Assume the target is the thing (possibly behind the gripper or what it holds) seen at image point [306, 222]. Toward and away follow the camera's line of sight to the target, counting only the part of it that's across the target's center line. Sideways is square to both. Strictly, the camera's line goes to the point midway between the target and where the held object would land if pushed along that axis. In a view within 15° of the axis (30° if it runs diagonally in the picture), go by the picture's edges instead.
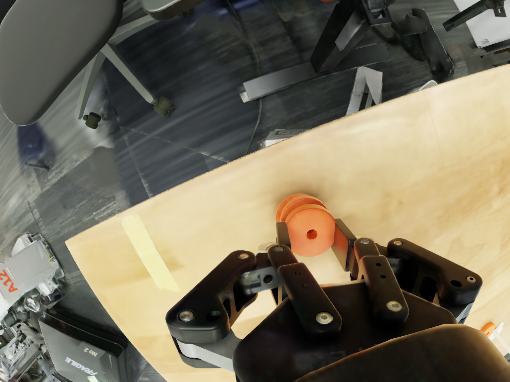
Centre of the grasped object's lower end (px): (308, 227)
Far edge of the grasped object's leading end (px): (316, 248)
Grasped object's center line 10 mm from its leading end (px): (311, 234)
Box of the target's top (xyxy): [280, 198, 330, 245]
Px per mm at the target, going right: 1.4
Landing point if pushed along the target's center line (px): (307, 224)
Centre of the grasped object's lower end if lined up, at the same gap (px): (307, 225)
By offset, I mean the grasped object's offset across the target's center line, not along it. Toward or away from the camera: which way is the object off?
Away from the camera
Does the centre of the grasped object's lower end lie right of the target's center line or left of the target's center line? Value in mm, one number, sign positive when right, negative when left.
1
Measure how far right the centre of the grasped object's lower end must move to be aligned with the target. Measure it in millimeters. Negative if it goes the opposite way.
-1
